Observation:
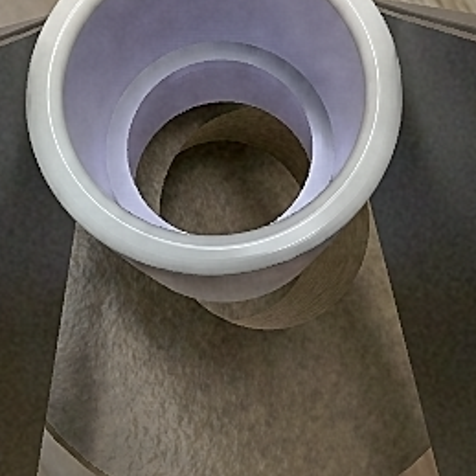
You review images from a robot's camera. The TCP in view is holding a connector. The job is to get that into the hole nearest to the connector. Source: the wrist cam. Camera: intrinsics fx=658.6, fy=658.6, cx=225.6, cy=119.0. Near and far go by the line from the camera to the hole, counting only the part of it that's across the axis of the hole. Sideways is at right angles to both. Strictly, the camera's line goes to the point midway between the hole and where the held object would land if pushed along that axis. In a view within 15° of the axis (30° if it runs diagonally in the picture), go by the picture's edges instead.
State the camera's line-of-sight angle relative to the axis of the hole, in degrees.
19 degrees

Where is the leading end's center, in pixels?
[224, 187]

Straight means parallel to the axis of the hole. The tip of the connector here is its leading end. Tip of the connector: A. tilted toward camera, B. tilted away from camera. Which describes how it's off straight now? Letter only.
B

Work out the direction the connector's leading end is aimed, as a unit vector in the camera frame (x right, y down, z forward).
[0.02, 0.31, 0.95]

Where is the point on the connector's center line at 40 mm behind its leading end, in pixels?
[214, 94]

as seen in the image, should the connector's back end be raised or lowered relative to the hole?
it should be lowered.

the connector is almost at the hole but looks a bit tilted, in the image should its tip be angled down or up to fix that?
its tip should be angled up.

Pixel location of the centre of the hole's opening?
[268, 214]

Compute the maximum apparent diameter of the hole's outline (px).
223 px

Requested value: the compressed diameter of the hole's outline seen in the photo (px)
208 px

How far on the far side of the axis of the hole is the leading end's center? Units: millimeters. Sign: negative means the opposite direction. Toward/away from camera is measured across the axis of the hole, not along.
-6.4

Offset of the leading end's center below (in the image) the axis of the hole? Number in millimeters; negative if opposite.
-6.4

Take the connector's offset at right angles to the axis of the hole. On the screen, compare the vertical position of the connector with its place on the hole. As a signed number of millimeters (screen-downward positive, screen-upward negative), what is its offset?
-6.4 mm
